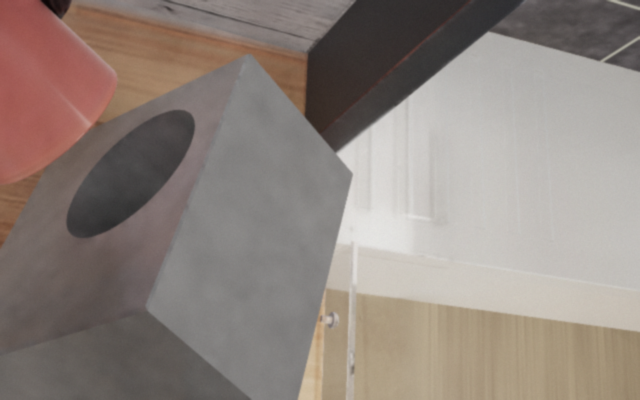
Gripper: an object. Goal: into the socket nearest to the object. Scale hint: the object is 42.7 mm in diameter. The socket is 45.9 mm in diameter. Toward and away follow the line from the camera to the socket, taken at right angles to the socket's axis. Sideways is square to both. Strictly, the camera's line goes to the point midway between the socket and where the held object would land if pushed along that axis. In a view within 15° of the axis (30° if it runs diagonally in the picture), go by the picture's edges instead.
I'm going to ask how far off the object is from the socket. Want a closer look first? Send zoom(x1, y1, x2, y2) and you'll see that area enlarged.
zoom(0, 0, 360, 360)
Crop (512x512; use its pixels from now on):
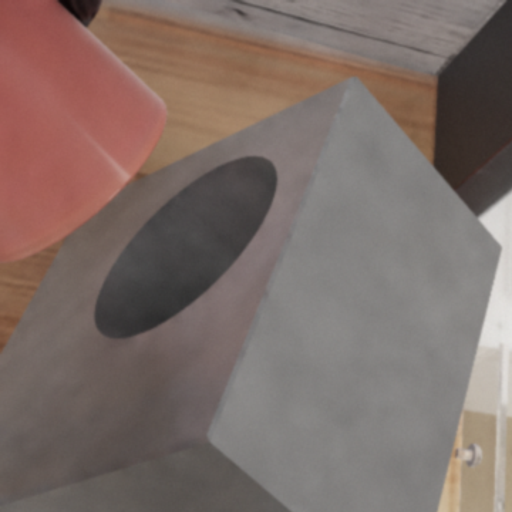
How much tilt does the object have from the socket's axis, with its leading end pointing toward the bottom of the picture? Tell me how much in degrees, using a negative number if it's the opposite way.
3
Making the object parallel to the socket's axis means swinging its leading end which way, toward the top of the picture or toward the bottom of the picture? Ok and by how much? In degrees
3° up
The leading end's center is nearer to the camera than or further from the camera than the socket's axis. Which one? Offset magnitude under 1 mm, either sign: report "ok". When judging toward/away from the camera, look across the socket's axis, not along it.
further
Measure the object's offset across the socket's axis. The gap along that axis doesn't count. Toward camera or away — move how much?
2 mm toward the camera.
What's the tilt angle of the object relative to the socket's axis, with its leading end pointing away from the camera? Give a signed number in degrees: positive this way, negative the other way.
2
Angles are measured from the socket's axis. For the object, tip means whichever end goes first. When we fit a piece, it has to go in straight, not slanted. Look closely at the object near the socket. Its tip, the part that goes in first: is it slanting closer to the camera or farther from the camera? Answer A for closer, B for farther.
B
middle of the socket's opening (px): (184,243)
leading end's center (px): (74,177)
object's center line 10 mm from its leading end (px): (37,138)
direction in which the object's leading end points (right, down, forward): [0.52, 0.66, 0.55]
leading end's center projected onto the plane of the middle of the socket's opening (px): (162,259)
